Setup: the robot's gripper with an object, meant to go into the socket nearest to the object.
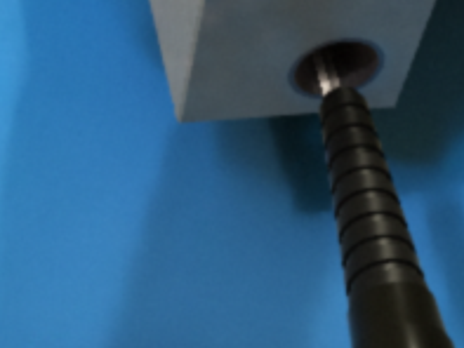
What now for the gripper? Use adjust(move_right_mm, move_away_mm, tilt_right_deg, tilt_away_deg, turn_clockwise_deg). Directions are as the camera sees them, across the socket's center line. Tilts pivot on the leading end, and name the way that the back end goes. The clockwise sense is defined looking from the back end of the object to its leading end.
adjust(0.6, -2.6, 2, 12, 0)
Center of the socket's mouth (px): (336, 69)
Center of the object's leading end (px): (341, 99)
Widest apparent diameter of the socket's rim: 87 px
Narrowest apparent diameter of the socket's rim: 50 px
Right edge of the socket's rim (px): (378, 56)
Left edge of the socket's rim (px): (294, 81)
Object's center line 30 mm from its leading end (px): (382, 272)
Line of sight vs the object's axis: 44°
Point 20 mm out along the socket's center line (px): (374, 197)
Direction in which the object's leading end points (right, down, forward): [-0.17, -0.75, 0.64]
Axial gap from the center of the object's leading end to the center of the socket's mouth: 3.1 mm
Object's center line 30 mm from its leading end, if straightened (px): (398, 298)
